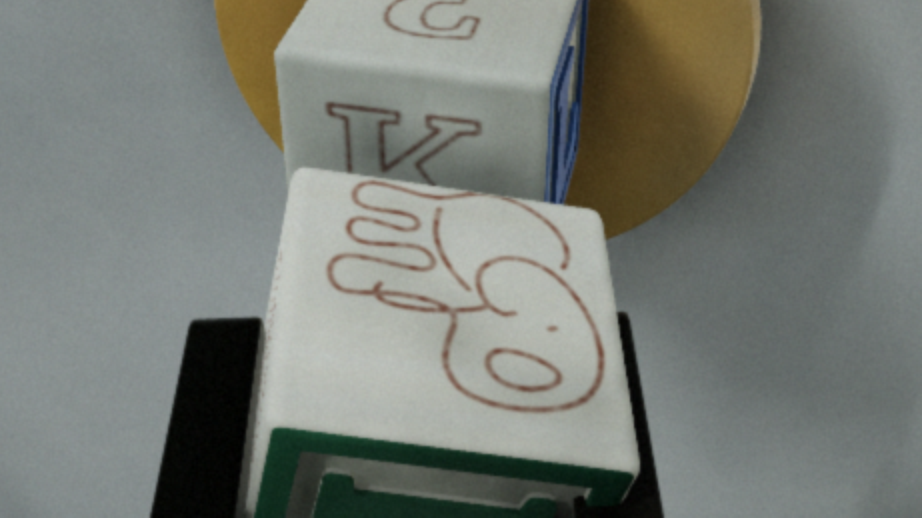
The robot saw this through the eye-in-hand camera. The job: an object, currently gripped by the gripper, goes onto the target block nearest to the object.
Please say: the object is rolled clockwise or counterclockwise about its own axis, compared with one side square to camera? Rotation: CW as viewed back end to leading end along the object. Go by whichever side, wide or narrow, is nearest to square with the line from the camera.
Clockwise
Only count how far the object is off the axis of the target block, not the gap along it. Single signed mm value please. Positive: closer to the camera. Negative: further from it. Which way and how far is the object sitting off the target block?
-1
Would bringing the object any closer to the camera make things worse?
No
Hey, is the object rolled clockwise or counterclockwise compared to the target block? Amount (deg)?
Clockwise, 13°
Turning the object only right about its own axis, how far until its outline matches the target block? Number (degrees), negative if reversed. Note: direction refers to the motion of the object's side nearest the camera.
-13
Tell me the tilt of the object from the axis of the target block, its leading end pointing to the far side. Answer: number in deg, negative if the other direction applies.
-1
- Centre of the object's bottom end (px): (419, 287)
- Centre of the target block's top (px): (409, 180)
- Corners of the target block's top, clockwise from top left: (269, 48), (552, 82), (540, 303), (290, 262)
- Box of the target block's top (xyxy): [269, 48, 552, 303]
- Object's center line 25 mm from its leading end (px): (419, 496)
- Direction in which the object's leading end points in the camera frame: [0.03, -0.66, 0.75]
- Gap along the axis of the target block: 14 mm
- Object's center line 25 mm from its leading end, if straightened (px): (349, 473)
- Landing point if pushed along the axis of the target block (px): (449, 206)
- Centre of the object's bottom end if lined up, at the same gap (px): (376, 259)
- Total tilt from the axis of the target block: 15°
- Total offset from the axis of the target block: 5 mm
